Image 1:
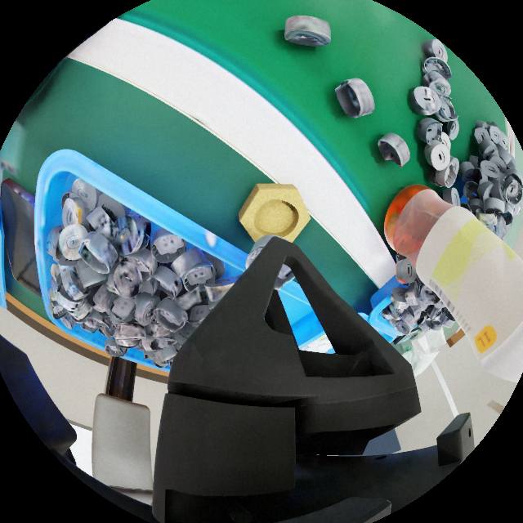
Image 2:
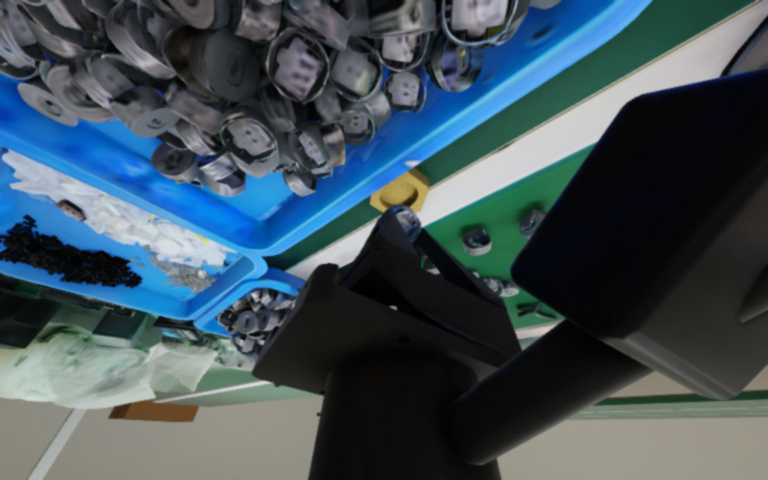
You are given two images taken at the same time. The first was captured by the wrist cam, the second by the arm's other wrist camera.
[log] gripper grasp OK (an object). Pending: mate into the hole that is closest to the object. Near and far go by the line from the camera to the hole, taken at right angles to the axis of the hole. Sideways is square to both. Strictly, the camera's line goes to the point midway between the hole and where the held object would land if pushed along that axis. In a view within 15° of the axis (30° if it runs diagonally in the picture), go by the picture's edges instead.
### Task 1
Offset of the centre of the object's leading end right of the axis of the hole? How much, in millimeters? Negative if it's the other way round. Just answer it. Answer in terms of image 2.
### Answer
-0.7
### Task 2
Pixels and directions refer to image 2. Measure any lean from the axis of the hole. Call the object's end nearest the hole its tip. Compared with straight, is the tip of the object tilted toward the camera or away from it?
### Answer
The tip is tilted 21° away from the camera.
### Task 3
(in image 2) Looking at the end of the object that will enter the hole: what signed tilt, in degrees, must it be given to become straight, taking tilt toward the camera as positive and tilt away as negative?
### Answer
21°
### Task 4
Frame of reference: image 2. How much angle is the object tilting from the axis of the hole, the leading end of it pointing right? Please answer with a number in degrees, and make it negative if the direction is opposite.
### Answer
-10
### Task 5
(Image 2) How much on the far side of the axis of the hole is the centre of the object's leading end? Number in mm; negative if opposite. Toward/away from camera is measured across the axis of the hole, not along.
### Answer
-9.4
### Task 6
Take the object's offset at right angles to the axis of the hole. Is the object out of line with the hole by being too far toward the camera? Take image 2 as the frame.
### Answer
Yes
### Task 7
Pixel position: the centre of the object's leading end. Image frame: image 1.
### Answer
(276, 256)
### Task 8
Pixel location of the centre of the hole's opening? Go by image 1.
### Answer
(276, 219)
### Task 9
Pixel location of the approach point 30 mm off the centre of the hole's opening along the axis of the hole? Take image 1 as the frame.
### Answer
(287, 243)
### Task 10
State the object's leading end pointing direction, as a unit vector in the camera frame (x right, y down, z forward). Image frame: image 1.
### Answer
[0.24, -0.54, 0.81]
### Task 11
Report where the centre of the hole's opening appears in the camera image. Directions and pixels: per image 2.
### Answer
(398, 196)
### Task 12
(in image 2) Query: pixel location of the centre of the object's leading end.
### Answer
(398, 223)
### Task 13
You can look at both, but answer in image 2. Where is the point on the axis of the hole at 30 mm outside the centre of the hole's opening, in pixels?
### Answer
(399, 223)
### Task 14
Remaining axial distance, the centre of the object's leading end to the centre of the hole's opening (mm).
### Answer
38.3 mm
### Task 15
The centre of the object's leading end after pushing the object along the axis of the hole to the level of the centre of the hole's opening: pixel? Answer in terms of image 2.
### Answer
(397, 188)
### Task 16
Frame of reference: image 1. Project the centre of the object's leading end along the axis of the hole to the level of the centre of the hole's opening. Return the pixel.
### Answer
(264, 223)
